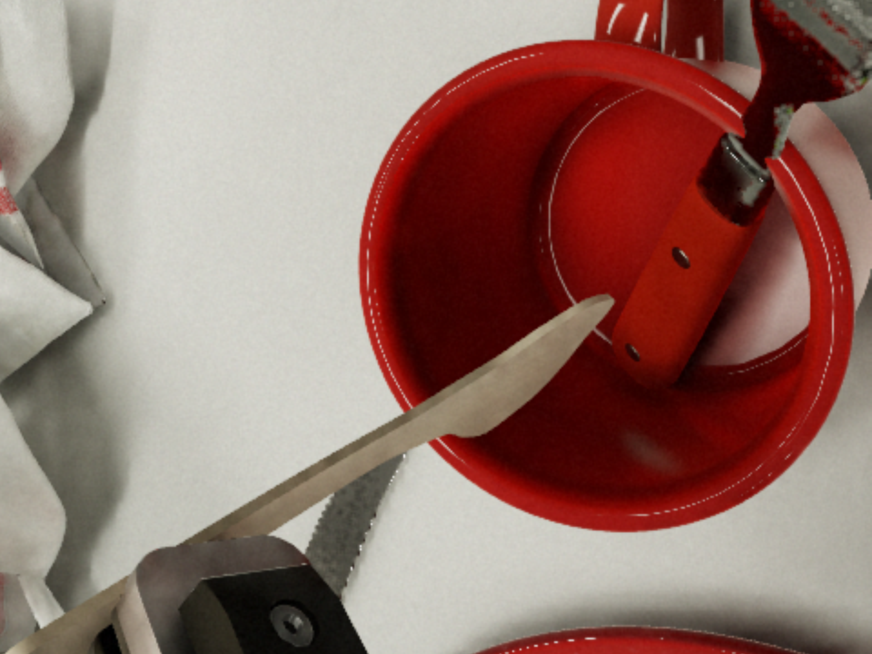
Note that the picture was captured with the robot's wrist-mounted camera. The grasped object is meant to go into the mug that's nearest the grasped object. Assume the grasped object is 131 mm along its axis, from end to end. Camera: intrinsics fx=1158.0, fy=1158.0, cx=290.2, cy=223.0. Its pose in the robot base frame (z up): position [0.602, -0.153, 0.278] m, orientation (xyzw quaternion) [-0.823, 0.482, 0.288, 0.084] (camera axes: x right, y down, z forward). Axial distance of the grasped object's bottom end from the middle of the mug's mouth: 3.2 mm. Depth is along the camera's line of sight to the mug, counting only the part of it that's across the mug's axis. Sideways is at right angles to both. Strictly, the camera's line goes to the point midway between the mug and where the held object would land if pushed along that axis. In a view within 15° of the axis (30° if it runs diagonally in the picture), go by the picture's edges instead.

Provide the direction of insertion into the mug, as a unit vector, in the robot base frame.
[0.00, 0.00, -1.00]

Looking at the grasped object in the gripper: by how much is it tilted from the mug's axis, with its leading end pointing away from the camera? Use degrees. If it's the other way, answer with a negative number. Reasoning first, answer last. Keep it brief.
Leading end at [582, 336]
50 mm back along its center line: [436, 421]
If it were straight, that would be at [462, 411]
The difference has a component of 28.4 px away from the camera
At about 5.85 px/mm, that's 28.4 / 5.85 = 4.9 mm
Its back end leans asin(4.9 / 50) = 6° that way, so its leading end points toward the camera
Final answer: -6

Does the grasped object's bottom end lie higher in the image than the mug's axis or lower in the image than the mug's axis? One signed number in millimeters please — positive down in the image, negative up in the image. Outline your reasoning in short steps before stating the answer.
Leading end at [582, 336], mug at [574, 295]
Gap along the axis ≈ 3.2 mm
Pushed straight in, it lands at [588, 332]
Its miss has a component of 38.7 px down in the image
Scale that way ≈ 5.58 px/mm
Offset = 38.7 / 5.58 = 6.9 mm
Final answer: 6.9

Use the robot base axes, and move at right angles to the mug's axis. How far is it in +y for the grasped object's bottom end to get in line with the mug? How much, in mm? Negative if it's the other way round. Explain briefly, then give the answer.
Move down in the image ≈ -6.9 mm, along [-0.46, -0.89, 0.00]
Move away from the camera ≈ -1.4 mm, along [-0.89, 0.46, 0.00]
y: -6.9 × -0.89 + -1.4 × 0.46 = 5.5 mm
Final answer: 5.5

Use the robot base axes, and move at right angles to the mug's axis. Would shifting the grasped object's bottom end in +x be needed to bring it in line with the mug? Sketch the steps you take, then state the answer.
Move down in the image ≈ -6.9 mm, along [-0.46, -0.89, 0.00]
Move away from the camera ≈ -1.4 mm, along [-0.89, 0.46, 0.00]
x: -6.9 × -0.46 + -1.4 × -0.89 = 4.4 mm
Final answer: Yes

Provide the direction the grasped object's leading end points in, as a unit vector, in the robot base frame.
[0.08, -0.05, -1.00]

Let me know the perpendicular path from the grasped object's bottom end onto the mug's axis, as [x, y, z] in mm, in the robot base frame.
[4.4, 5.5, 0.0]

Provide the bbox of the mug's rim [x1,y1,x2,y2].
[377, 70, 817, 513]

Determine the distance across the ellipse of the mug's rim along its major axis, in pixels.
464

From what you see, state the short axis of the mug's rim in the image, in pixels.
420

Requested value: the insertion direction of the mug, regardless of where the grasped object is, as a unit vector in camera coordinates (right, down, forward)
[0.55, -0.14, 0.82]

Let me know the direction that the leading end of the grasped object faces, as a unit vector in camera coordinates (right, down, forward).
[0.62, -0.18, 0.76]

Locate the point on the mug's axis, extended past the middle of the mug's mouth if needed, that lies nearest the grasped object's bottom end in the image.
[568, 299]
